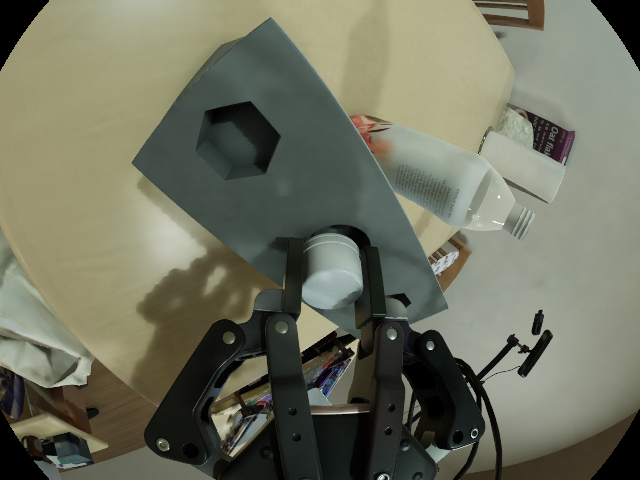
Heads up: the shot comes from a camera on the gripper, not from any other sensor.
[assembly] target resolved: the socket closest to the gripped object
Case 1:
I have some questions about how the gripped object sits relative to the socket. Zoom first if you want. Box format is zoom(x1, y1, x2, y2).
zoom(250, 210, 390, 350)
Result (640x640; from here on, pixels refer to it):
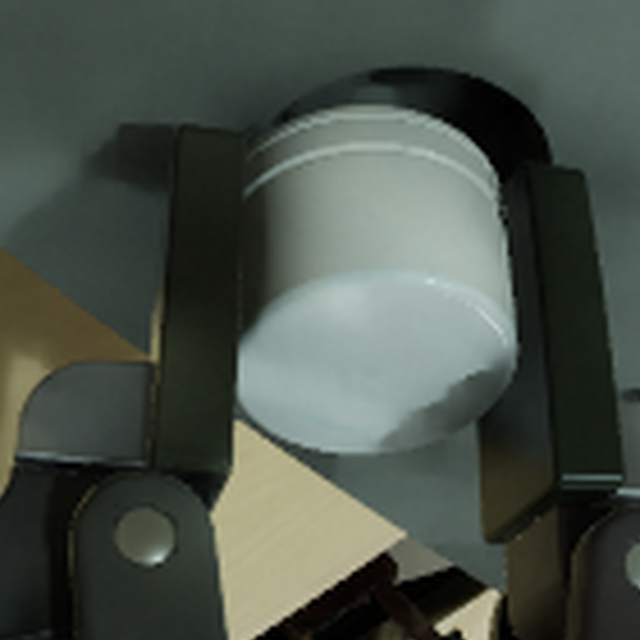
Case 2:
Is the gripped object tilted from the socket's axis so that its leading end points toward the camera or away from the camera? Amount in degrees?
away, 4°
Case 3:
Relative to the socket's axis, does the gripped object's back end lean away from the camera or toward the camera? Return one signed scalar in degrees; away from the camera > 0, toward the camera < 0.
-4
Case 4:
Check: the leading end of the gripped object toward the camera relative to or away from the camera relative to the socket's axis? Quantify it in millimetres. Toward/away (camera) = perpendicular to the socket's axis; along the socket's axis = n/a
away, 1 mm
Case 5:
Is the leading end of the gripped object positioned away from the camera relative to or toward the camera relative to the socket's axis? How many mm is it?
away, 1 mm
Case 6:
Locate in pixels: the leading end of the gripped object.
[358, 216]
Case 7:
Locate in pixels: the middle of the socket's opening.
[398, 187]
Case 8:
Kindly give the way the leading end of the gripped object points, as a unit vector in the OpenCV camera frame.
[-0.04, -0.64, 0.77]
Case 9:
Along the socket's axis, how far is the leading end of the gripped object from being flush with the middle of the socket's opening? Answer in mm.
3 mm
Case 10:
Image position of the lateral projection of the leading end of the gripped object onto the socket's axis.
[401, 208]
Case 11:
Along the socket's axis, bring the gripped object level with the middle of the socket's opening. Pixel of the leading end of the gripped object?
[356, 195]
